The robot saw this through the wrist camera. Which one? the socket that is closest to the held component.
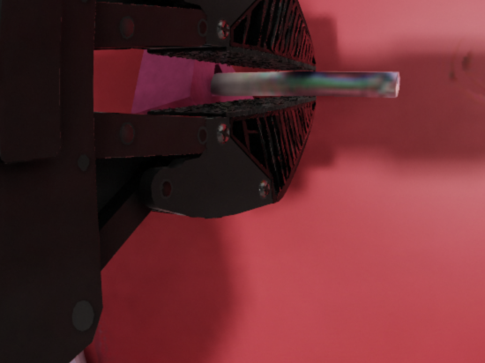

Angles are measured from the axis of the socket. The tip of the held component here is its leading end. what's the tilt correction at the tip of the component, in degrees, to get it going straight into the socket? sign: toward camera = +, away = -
+12°

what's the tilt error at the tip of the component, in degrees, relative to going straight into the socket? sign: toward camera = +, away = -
-12°

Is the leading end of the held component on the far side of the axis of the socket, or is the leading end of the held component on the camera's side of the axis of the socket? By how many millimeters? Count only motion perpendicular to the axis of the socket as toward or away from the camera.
camera's side, 9.6 mm

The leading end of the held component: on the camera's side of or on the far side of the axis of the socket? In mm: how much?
camera's side, 9.6 mm
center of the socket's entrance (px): (219, 78)
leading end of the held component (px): (214, 84)
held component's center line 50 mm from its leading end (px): (334, 84)
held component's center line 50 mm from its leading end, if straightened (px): (337, 48)
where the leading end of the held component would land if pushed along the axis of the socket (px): (211, 85)
